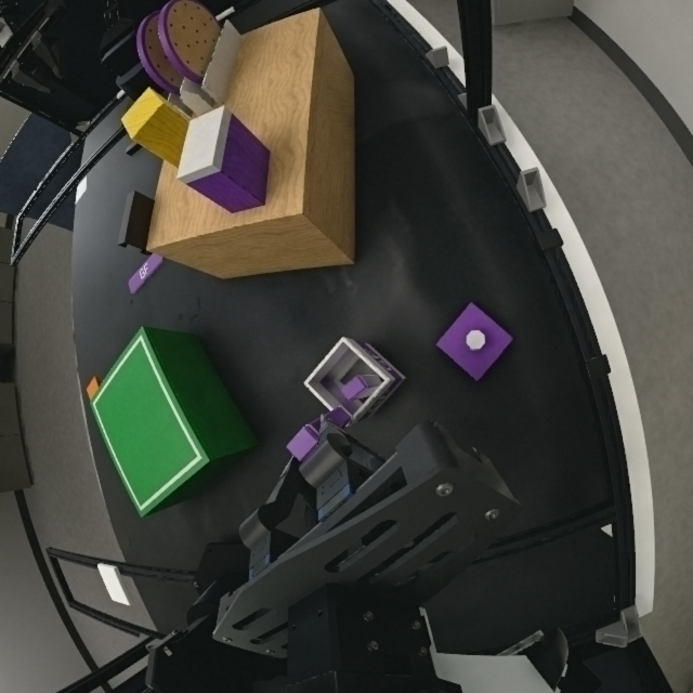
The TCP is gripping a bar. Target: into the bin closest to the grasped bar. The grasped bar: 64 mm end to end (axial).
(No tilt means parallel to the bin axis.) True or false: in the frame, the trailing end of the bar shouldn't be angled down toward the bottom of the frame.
True

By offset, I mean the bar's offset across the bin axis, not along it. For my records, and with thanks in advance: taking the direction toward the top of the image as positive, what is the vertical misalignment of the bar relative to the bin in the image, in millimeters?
-26.4 mm
